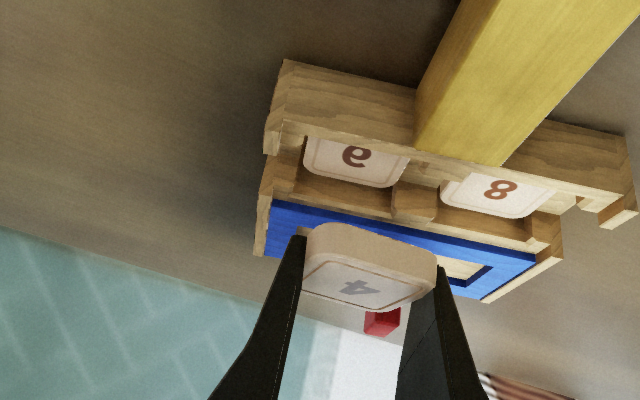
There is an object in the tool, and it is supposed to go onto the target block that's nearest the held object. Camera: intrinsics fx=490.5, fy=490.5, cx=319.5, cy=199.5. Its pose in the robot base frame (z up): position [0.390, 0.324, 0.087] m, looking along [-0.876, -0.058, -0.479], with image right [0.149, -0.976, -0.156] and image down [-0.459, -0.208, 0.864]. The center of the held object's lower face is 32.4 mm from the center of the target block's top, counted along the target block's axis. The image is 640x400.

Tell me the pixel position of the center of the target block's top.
(356, 156)
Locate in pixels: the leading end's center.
(359, 256)
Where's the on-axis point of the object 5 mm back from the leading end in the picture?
(356, 277)
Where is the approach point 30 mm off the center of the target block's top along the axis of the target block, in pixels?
(341, 257)
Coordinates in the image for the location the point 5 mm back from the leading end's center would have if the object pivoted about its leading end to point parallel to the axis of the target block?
(356, 277)
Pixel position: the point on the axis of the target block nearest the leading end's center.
(340, 266)
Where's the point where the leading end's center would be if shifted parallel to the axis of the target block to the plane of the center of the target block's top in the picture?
(373, 141)
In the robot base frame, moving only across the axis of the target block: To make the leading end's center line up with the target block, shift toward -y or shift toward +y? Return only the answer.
+y
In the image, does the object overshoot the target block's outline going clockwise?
Yes.
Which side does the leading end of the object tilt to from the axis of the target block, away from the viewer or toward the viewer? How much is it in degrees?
1° toward
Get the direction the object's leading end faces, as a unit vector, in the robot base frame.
[0.01, 0.00, -1.00]
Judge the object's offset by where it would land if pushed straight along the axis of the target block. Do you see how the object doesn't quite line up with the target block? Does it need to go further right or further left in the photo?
It needs to go further left.
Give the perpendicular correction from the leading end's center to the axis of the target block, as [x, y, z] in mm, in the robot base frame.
[-8.4, 2.7, 0.0]
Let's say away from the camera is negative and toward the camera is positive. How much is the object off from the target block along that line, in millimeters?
+7.8 mm
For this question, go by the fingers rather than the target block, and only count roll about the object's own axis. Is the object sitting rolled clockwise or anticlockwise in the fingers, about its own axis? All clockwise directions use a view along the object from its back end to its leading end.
clockwise
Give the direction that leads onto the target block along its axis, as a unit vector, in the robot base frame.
[0.00, 0.00, -1.00]
